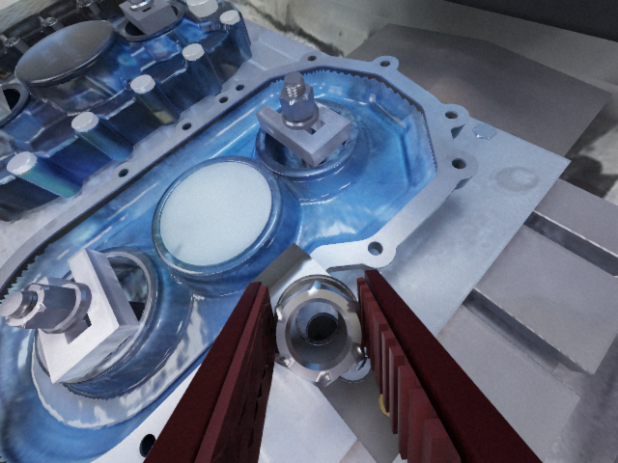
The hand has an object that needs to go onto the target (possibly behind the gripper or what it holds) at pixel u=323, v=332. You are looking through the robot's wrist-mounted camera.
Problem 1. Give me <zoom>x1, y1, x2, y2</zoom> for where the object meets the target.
<zoom>230, 230, 370, 370</zoom>
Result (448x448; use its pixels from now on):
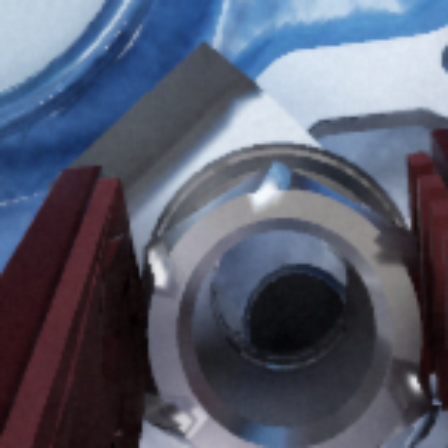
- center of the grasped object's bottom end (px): (281, 281)
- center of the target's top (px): (298, 327)
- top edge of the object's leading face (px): (279, 142)
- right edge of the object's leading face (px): (419, 278)
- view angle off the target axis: 5°
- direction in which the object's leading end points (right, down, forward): [0.03, 0.23, 0.97]

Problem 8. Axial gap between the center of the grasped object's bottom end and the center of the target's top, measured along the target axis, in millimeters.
Hard to tell when looking along the axis: probably 2 to 13 mm. A look from the side would help.
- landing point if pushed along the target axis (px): (286, 283)
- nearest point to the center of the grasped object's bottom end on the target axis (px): (294, 328)

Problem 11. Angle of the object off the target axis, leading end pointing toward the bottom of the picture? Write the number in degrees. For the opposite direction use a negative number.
-10

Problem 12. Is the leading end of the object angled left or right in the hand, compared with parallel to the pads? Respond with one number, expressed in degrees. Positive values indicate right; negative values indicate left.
0

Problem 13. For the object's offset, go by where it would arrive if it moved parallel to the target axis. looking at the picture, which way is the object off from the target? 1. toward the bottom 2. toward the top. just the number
2

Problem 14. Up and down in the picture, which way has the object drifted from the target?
Up

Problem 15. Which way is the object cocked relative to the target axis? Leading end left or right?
left

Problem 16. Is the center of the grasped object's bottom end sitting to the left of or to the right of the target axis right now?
left
